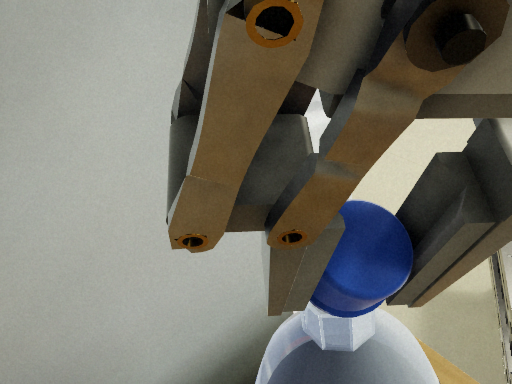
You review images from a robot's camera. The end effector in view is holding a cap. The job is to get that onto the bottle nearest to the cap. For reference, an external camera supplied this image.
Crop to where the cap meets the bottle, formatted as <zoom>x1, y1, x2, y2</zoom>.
<zoom>240, 170, 410, 340</zoom>
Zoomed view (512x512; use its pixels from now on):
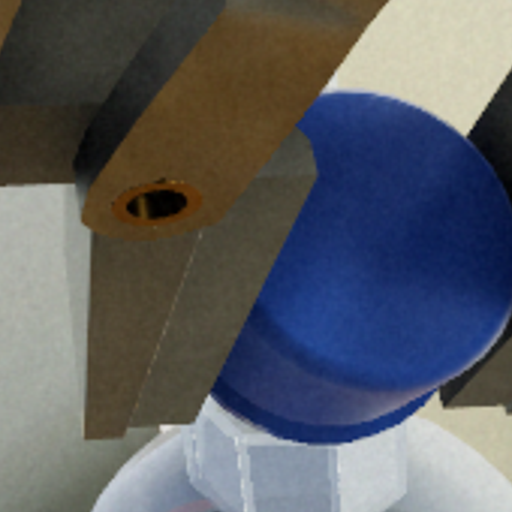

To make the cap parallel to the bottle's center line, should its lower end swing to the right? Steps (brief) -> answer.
Lower end at [309, 289]
20 mm back along its center line: [363, 236]
If it were straight, that would be at [300, 157]
The difference has a component of 55.2 px to the right
At about 10.16 px/mm, that's 55.2 / 10.16 = 5.4 mm
Its rear end leans asin(5.4 / 20) = 16° that way, so its lower end points to the left
Final answer: Yes

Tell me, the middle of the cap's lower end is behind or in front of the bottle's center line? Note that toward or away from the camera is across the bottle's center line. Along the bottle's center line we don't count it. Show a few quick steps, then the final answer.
Lower end at [309, 289], bottle at [287, 350]
Gap along the axis ≈ 9.1 mm
Pushed straight on, it lands at [312, 342]
Its miss has a component of 7.0 px away from the viewer
Scale that way ≈ 6.79 px/mm
Offset = 7.0 / 6.79 = 1.0 mm
Final answer: Behind

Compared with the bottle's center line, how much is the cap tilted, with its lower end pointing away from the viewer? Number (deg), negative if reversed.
+27
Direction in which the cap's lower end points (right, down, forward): [-0.08, 0.42, 0.91]
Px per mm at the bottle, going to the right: 8.7
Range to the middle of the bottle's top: 15.6 cm
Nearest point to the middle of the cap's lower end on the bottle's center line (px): [283, 297]
